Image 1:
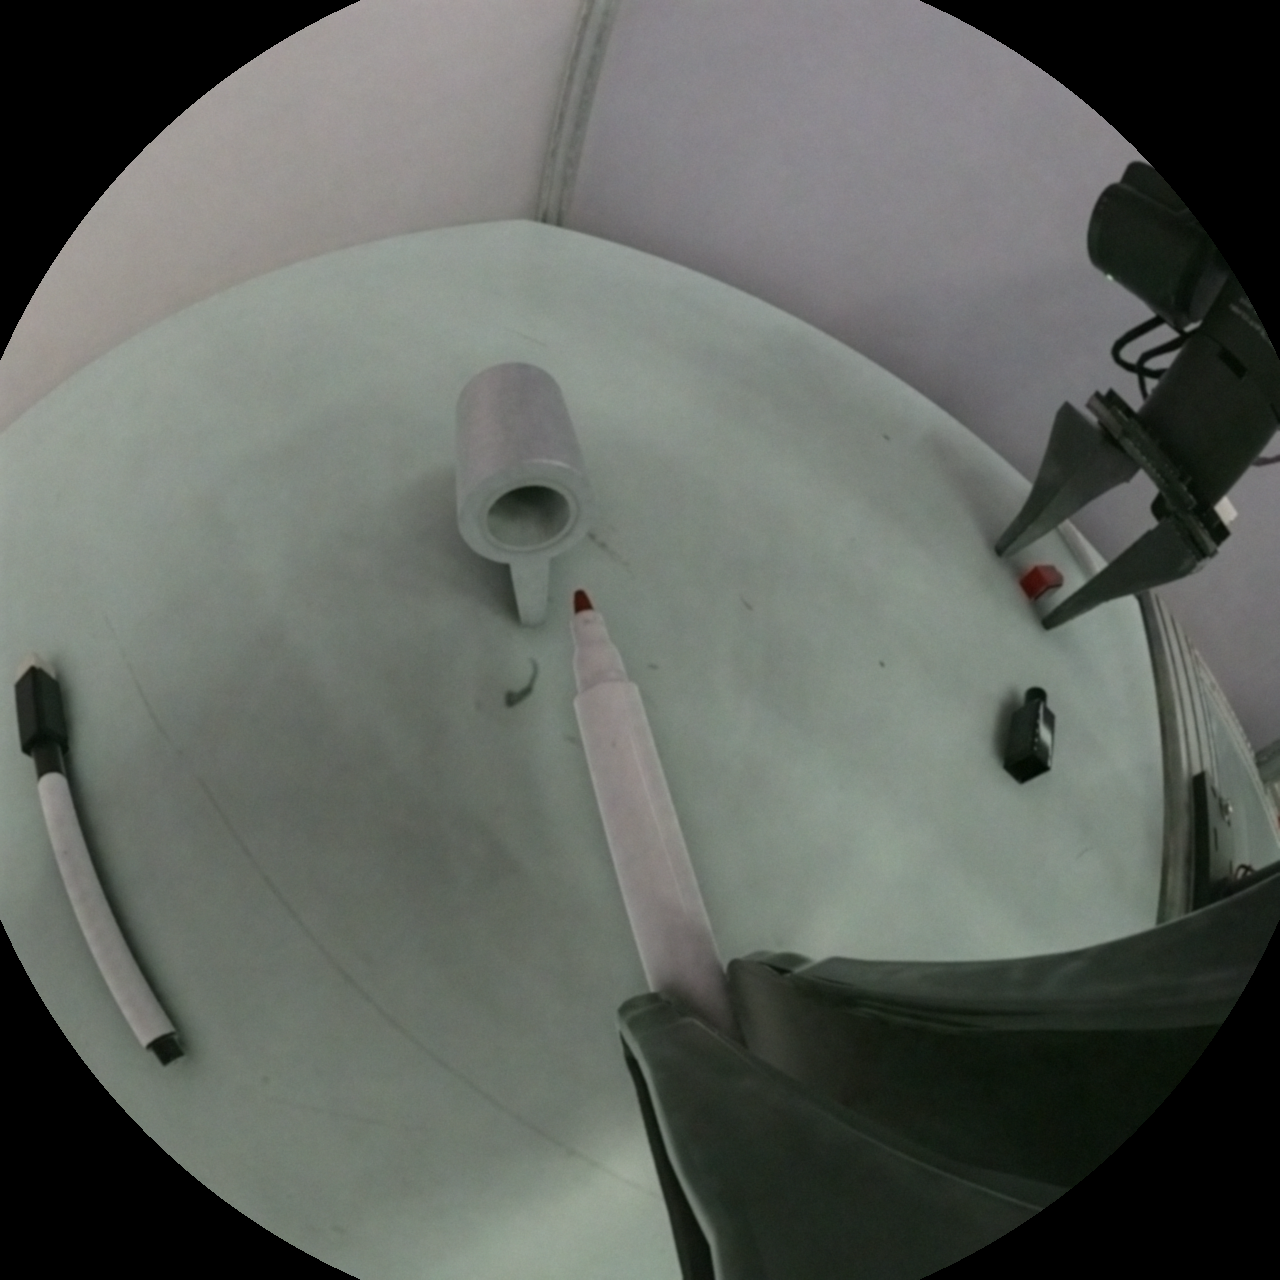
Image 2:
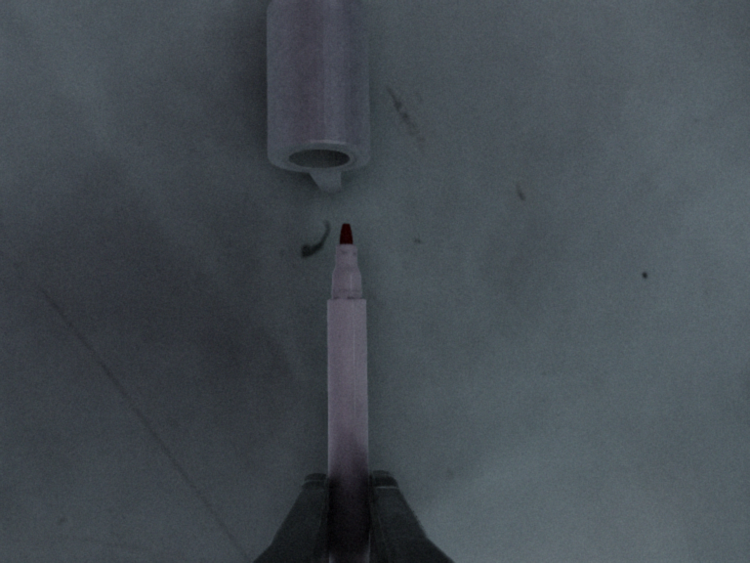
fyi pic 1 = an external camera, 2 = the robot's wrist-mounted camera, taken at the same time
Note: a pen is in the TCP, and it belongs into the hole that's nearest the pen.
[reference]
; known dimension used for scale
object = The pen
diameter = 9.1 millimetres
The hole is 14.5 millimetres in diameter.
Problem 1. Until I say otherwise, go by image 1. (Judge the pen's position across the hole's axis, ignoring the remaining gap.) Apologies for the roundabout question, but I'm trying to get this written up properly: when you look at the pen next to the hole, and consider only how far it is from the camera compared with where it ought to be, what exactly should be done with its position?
Move it closer to the camera

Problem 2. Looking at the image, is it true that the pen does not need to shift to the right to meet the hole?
Yes

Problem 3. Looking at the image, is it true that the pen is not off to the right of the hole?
No

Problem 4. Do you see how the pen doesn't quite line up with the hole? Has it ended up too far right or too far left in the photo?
It's ended up too far right.
